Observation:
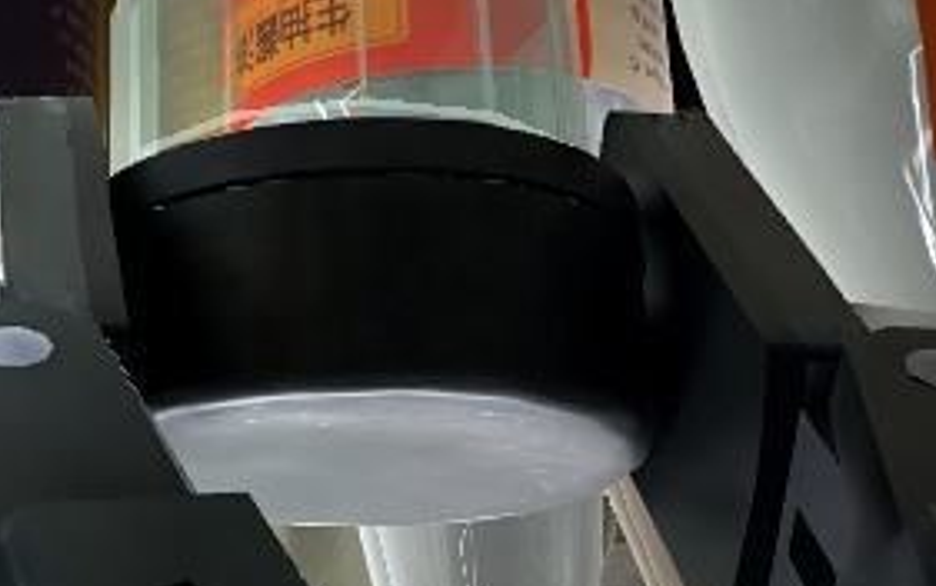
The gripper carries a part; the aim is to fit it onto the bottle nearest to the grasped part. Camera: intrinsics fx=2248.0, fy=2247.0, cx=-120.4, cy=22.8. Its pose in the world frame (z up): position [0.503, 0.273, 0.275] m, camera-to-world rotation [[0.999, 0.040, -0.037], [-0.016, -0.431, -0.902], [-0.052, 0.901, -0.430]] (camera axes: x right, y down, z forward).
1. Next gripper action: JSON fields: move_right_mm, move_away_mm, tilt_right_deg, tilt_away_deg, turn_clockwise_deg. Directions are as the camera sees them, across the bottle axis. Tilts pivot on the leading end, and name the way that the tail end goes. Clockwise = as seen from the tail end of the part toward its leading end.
{"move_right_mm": -0.1, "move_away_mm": 0.1, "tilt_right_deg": -1, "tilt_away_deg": 0, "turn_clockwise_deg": 0}
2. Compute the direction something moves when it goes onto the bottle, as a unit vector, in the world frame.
[0.00, 0.00, -1.00]
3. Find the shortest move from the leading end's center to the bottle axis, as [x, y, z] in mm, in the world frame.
[-0.1, -0.1, 0.0]
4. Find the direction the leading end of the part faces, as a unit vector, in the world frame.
[-0.01, -0.01, -1.00]
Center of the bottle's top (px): (348, 193)
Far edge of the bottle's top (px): (351, 272)
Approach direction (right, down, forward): [0.05, -0.90, 0.43]
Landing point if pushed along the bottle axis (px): (349, 192)
